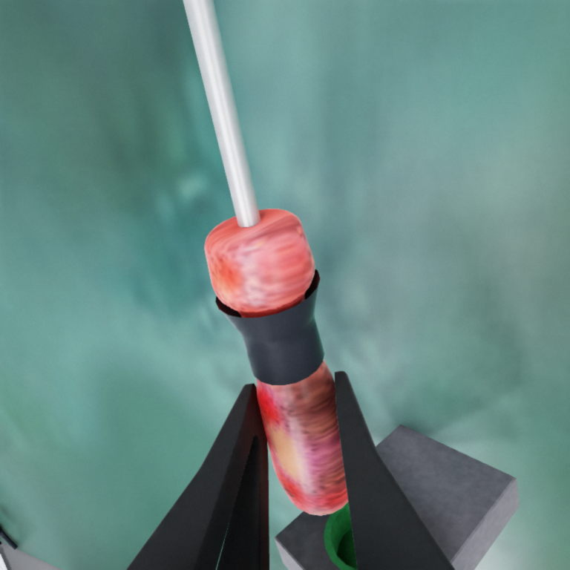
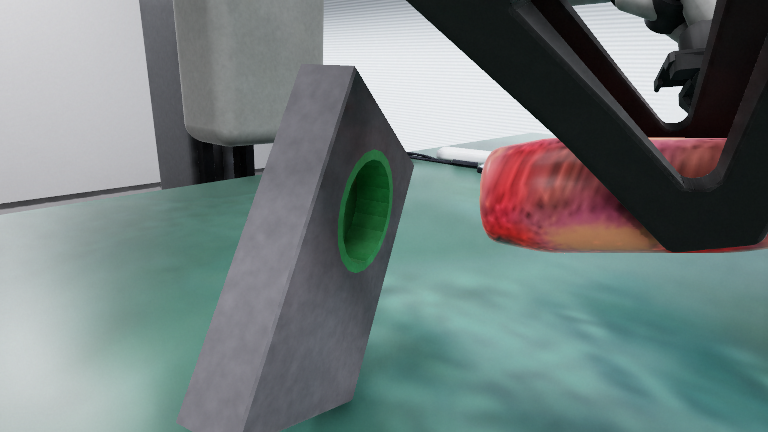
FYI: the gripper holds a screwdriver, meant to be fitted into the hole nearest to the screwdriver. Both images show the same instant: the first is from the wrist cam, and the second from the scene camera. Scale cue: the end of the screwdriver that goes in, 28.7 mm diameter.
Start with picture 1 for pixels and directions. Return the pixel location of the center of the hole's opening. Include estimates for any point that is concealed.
(368, 531)
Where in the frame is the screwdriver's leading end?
(321, 483)
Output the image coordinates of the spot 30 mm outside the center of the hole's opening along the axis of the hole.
(352, 474)
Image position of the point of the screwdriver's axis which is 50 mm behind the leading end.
(295, 387)
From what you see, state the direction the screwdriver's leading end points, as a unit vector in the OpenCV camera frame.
[0.21, 0.85, 0.49]
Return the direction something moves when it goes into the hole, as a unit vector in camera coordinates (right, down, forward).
[0.26, 0.92, 0.29]
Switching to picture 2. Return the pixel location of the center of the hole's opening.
(369, 211)
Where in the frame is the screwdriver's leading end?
(490, 195)
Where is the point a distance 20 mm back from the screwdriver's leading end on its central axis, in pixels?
(568, 195)
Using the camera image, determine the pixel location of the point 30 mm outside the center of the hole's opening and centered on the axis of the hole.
(468, 230)
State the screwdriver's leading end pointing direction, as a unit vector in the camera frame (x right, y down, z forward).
[-0.86, -0.03, 0.52]
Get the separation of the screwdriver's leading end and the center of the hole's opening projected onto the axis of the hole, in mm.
33.1 mm
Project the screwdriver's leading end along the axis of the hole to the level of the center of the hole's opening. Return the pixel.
(383, 179)
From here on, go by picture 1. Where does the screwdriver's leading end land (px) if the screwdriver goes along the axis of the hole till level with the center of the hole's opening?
(341, 547)
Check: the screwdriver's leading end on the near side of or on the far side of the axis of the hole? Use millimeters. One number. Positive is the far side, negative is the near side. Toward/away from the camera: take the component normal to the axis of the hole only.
-3.1
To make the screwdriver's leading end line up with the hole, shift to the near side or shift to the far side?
far side
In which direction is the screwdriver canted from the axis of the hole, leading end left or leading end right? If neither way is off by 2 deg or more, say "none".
none
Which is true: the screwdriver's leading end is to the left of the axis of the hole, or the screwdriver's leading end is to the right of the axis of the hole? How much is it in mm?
left, 12.2 mm
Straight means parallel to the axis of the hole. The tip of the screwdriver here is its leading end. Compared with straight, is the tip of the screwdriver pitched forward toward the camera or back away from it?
The tip is pitched back away from the camera.
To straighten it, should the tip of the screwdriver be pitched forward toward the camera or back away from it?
The tip should be pitched forward toward the camera.
